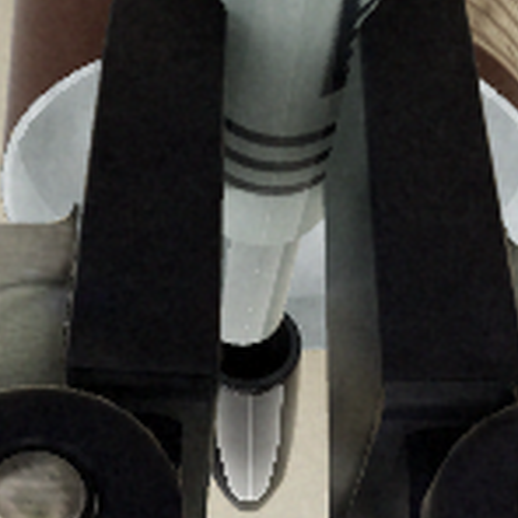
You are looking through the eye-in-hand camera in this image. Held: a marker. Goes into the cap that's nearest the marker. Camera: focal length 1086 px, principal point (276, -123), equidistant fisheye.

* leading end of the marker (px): (241, 306)
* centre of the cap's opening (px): (247, 342)
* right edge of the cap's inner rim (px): (292, 341)
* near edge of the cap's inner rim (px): (248, 380)
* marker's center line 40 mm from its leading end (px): (275, 95)
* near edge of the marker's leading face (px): (240, 345)
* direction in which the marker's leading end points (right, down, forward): [-0.09, 0.73, 0.68]
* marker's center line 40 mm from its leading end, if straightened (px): (238, 44)
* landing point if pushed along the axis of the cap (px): (241, 365)
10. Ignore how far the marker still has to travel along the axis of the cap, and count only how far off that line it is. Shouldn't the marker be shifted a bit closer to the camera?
No
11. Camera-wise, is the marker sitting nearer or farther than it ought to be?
nearer
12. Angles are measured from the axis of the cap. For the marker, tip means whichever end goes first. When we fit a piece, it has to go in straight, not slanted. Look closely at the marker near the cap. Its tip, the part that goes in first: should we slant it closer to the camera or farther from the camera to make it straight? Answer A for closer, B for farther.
A
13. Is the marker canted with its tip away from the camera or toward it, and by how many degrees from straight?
Tip away from the camera, 7°
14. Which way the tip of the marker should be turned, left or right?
It should be turned to the right.
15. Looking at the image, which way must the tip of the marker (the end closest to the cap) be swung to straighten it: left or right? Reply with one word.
right
